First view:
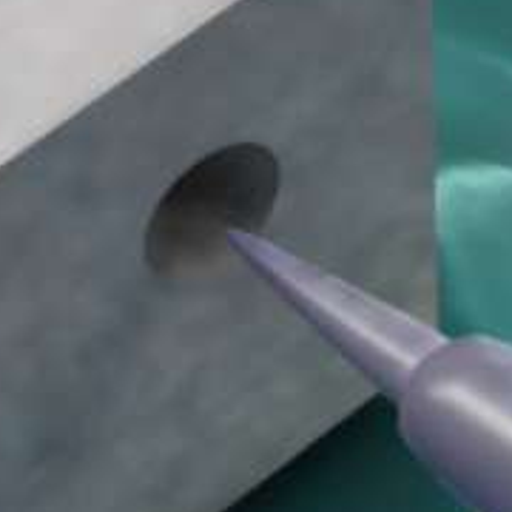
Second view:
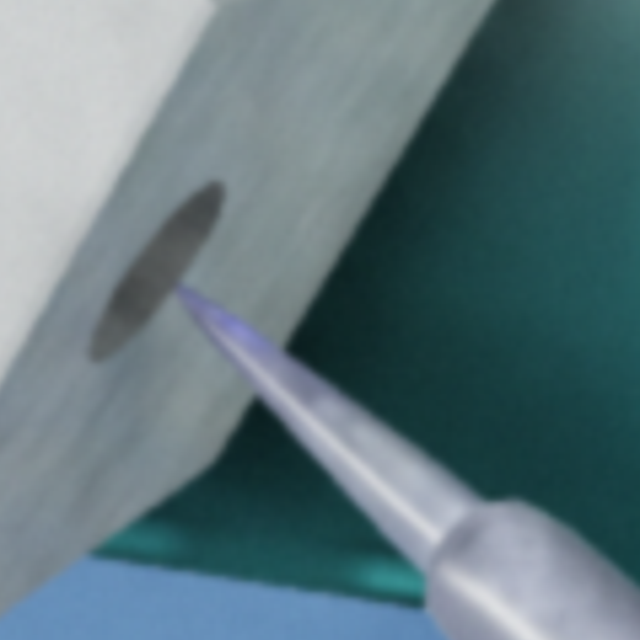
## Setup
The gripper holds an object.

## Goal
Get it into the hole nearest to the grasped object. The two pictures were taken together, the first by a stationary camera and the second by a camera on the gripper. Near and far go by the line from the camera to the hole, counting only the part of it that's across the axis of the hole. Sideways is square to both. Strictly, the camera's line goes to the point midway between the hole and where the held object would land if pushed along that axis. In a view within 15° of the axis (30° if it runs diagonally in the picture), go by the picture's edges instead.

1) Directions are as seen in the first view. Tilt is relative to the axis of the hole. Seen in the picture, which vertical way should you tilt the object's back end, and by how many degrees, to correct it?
Down, 5°
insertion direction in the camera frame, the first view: [-0.54, -0.62, 0.57]
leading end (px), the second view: (177, 287)
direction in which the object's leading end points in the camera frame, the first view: [-0.46, -0.46, 0.76]
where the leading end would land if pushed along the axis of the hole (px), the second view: (157, 273)
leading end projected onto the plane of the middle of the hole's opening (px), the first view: (211, 217)
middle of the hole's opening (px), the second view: (157, 271)
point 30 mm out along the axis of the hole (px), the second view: (628, 611)
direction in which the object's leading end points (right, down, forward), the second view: [-0.70, -0.54, 0.47]
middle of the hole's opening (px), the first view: (213, 215)
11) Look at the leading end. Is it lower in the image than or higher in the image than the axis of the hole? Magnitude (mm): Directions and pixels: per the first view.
0.2 mm lower
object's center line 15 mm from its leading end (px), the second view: (376, 466)
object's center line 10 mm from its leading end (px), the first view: (313, 293)
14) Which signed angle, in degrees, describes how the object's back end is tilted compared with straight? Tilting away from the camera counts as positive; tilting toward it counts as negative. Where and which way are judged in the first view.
-14°
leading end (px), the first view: (223, 229)
